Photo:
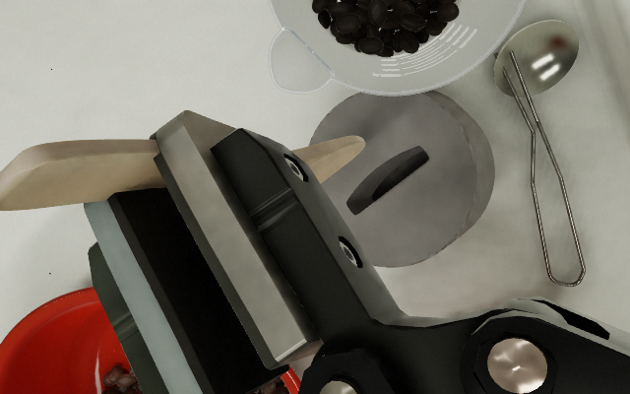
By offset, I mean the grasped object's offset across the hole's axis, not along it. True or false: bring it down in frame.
True

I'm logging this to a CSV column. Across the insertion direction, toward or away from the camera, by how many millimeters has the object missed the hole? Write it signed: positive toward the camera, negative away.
-6.5

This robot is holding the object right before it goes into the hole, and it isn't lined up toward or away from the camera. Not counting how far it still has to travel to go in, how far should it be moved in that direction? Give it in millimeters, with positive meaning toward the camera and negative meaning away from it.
+6.5 mm

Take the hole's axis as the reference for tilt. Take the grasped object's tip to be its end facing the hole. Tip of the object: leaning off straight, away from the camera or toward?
Away

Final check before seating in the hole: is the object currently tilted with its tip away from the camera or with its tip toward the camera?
It is tilted with its tip 7.1° away from the camera.

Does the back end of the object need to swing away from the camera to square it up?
Yes
